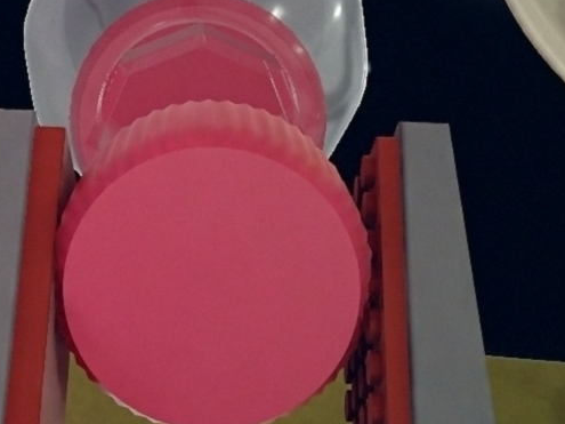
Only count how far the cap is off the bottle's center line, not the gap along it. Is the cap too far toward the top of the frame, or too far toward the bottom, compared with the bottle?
Too far toward the bottom
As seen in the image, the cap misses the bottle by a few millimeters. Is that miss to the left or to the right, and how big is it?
To the right, 1.2 mm
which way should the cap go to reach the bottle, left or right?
left
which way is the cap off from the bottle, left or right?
right
